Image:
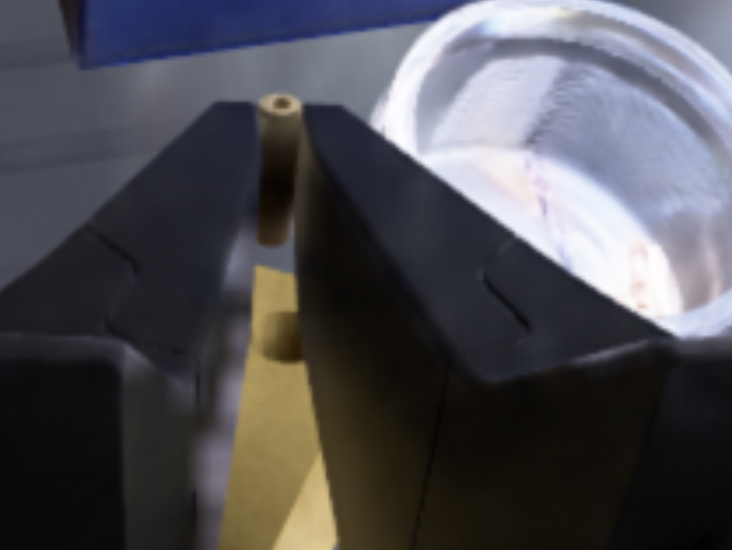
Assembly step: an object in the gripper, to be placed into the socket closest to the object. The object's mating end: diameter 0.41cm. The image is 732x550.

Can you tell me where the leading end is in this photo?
[270, 236]
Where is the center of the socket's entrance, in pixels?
[288, 336]
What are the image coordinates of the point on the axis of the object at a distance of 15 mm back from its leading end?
[279, 108]
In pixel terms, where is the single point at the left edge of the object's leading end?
[249, 235]
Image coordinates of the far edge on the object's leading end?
[271, 224]
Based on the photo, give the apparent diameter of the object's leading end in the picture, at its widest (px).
42 px
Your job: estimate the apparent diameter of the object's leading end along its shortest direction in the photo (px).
25 px
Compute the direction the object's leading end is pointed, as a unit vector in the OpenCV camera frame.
[-0.04, 0.89, 0.46]
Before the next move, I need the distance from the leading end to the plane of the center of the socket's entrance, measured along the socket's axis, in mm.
18.2 mm
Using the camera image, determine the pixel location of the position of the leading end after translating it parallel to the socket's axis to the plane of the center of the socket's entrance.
[263, 369]
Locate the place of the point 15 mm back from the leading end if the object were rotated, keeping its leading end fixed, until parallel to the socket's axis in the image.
[277, 106]
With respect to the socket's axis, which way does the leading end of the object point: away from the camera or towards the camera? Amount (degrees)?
Away, 1.0 degrees
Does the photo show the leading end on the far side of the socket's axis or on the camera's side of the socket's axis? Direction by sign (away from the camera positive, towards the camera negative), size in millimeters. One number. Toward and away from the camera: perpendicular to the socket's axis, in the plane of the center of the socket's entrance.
-5.8
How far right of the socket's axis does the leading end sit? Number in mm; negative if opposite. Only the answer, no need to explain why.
-2.5
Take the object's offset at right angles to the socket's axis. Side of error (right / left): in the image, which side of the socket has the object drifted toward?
Left
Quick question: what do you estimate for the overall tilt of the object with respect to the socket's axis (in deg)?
1.3 degrees
